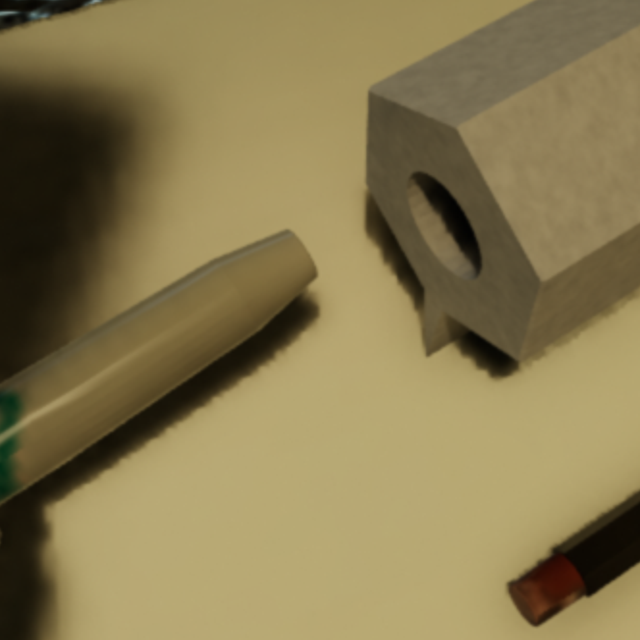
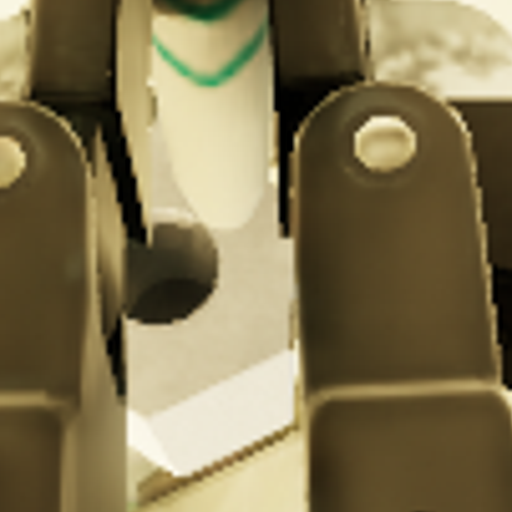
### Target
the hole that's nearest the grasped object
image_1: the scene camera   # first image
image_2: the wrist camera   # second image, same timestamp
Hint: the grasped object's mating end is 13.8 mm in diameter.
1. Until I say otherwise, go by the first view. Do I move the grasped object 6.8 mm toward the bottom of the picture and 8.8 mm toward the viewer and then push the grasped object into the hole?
Not yet. Tilt the grasped object's tail end 3° toward the top of the picture and 5° toward the viewer, pivoting on its leading end. Then make that move, and slide it straight in.
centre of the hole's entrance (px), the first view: (443, 226)
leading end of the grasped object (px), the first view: (302, 252)
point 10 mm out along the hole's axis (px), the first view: (386, 259)
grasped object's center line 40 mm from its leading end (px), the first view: (67, 401)
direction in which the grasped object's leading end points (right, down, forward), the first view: [0.83, -0.53, 0.19]
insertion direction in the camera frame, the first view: [0.84, -0.47, 0.28]
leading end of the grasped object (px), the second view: (225, 201)
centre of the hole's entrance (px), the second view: (158, 265)
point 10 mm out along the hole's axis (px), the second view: (151, 246)
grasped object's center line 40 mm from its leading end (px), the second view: (211, 50)
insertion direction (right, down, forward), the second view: [0.09, 0.40, 0.91]
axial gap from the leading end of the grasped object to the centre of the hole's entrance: 17.7 mm
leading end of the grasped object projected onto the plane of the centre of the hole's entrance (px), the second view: (231, 238)
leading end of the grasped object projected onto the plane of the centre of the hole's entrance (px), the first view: (400, 197)
